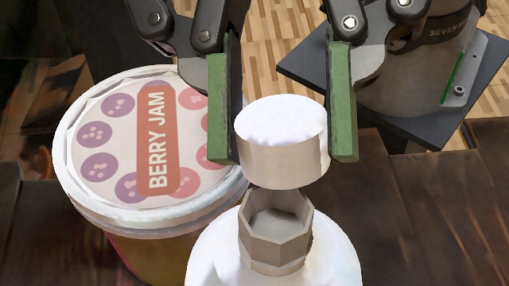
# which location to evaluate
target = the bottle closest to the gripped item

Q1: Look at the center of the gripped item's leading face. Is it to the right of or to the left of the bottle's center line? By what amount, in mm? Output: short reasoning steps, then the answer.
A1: Leading end at x=285, y=161, bottle at x=276, y=210
Gap along the axis ≈ 6.5 mm
Pushed straight on, it lands at x=284, y=172
Its miss has a component of 6.5 px to the right
Scale that way ≈ 2.72 px/mm
Offset = 6.5 / 2.72 = 2.4 mm
Answer: 2.4 mm right
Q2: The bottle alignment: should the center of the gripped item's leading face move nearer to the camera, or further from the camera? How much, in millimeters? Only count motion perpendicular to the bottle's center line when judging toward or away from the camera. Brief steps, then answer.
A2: Leading end at x=285, y=161, bottle at x=276, y=210
Gap along the axis ≈ 6.5 mm
Pushed straight on, it lands at x=284, y=172
Its miss has a component of 38.4 px further from the camera
Scale that way ≈ 2.24 px/mm
Offset = 38.4 / 2.24 = 17.1 mm
Answer: 17.1 mm nearer
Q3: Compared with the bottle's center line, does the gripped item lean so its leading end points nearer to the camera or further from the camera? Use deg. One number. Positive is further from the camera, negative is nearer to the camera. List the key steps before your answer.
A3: If it were straight, the gripped item would be seen about 38° from end-on
It's seen about 54° from end-on
Its rear end leans 54 - 38 = 16° further from the camera, so its leading end points nearer to the camera
Answer: -16
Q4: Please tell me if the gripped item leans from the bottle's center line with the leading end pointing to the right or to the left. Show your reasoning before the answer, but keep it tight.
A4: Leading end at x=285, y=161
20 mm back along its center line: x=280, y=115
If it were straight, that would be at x=287, y=125
The difference has a component of 7.6 px to the left
At about 2.9 px/mm, that's 7.6 / 2.9 = 2.6 mm
Its rear end leans asin(2.6 / 20) = 7° that way, so its leading end points to the right
Answer: right
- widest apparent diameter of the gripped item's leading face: 90 px
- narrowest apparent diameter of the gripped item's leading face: 53 px
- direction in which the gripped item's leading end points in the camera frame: [0.12, 0.82, 0.55]
